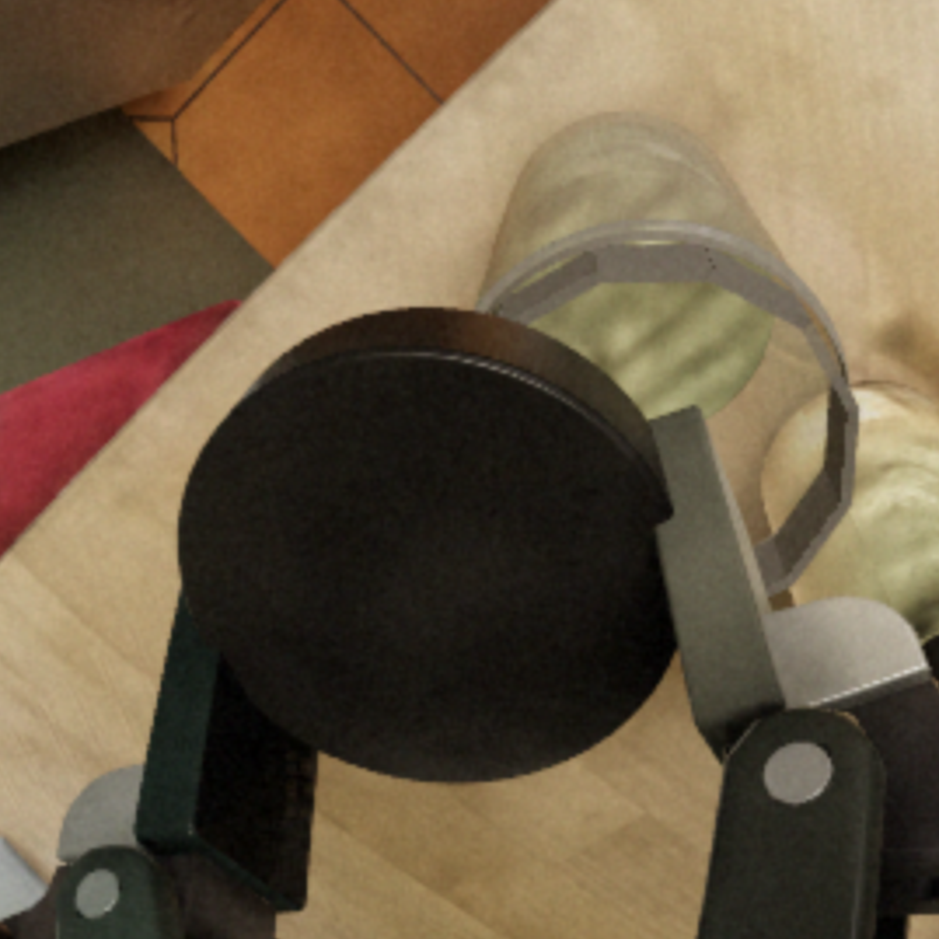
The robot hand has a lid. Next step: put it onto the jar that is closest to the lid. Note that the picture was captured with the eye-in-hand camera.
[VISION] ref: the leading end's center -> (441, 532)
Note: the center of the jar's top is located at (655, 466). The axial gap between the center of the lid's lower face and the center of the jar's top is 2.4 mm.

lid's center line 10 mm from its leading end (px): (427, 581)
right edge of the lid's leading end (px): (680, 551)
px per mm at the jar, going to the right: 9.5
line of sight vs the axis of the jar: 27°
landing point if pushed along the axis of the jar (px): (444, 521)

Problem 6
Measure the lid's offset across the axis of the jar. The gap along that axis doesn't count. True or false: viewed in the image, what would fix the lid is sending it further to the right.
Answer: True

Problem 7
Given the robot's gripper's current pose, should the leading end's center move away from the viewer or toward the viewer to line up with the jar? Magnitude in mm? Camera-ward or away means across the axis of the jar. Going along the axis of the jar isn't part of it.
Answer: toward, 8.6 mm

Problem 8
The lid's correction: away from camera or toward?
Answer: Toward the camera.
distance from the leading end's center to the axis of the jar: 23.5 mm
